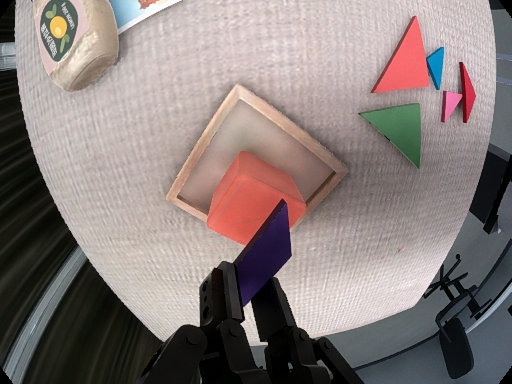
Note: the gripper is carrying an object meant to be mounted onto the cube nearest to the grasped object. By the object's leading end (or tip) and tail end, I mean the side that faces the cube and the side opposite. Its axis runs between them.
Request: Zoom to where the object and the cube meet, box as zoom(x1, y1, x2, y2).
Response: zoom(150, 160, 330, 340)
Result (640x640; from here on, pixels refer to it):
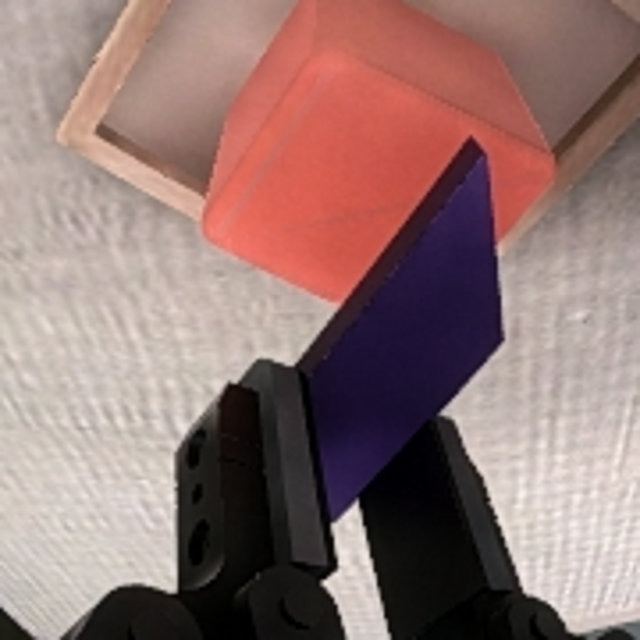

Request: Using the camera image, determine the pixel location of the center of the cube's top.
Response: (375, 211)

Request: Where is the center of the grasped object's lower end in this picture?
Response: (387, 352)

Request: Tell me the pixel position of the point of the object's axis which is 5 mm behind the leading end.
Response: (395, 372)

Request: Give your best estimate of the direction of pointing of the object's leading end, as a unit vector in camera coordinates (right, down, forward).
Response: [-0.23, -0.41, 0.88]

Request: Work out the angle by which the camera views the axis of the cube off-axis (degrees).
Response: 36°

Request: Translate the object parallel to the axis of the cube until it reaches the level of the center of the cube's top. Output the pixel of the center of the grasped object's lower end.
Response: (379, 234)

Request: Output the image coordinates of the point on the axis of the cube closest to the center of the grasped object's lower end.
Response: (383, 328)

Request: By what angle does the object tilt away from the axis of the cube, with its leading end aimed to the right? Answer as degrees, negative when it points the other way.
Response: -12

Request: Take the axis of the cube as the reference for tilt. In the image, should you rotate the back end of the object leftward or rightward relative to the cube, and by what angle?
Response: Leftward, 12°

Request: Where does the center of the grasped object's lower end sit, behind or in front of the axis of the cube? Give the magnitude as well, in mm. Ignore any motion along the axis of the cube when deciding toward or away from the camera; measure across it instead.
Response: Behind, 5.6 mm

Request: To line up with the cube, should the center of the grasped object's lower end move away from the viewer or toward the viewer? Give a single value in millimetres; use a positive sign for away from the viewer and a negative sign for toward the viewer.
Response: -5.6

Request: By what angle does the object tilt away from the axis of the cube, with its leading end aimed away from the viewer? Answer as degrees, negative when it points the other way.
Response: +3
